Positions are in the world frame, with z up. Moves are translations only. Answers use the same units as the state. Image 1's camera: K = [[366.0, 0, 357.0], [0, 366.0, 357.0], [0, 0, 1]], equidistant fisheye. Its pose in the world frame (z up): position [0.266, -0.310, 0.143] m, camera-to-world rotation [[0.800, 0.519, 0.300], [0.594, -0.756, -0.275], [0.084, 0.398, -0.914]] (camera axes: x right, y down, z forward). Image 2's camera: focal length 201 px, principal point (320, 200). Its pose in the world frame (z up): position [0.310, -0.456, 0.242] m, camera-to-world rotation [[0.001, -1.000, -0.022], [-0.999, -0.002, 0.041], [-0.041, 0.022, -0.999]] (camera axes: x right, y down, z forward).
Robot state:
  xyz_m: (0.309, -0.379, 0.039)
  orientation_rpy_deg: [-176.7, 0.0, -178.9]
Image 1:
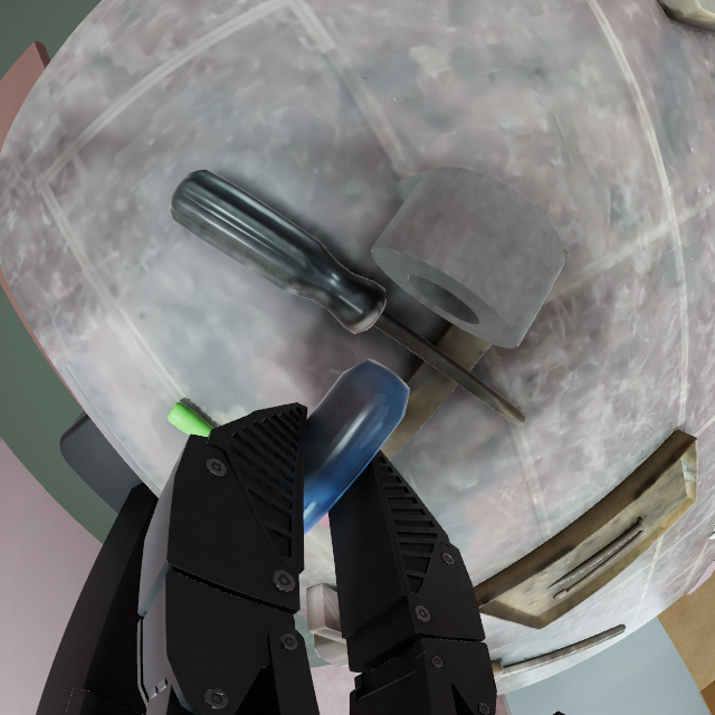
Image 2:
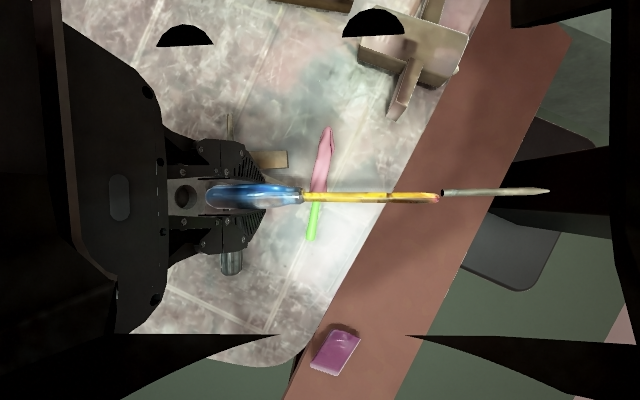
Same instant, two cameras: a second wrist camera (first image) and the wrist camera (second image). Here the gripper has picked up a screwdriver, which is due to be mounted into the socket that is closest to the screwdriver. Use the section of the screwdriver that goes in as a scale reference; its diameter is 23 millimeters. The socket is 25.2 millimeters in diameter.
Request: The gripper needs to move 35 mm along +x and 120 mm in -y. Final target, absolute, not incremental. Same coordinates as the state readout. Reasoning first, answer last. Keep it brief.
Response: Now at (0.309, -0.379, 0.039)
Move by (0.035, -0.120, 0.000)
x: 0.309 + 0.035 = 0.344
y: -0.379 - 0.120 = -0.499
z: 0.039 + 0.000 = 0.039
Final answer: (0.344, -0.499, 0.039)
